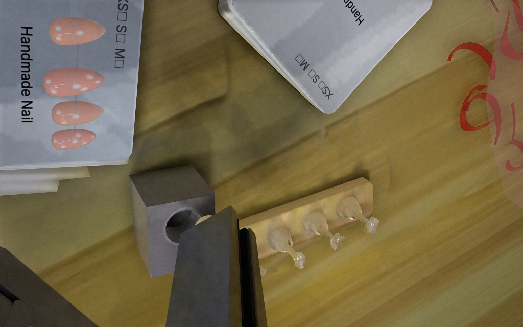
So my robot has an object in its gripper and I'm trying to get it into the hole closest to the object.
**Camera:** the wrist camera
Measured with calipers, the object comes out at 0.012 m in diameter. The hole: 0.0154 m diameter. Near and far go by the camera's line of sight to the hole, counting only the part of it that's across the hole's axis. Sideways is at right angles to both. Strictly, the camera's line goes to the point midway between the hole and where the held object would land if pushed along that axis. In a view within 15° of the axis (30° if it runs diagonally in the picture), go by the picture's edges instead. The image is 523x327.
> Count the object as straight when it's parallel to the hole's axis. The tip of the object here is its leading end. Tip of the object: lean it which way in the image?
Right

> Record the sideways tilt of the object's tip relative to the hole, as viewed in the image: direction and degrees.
Left, 9°

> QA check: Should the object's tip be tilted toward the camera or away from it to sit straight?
The tip should be tilted 8° toward the camera.

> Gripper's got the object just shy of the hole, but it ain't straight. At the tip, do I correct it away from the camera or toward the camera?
Toward
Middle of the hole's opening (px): (184, 226)
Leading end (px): (207, 229)
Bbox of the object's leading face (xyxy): [193, 215, 221, 244]
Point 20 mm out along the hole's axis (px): (200, 251)
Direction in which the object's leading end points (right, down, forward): [-0.50, -0.18, 0.85]
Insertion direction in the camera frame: [-0.42, -0.37, 0.83]
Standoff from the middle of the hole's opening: 9.8 mm
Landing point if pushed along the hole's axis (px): (199, 218)
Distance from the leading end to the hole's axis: 7.0 mm
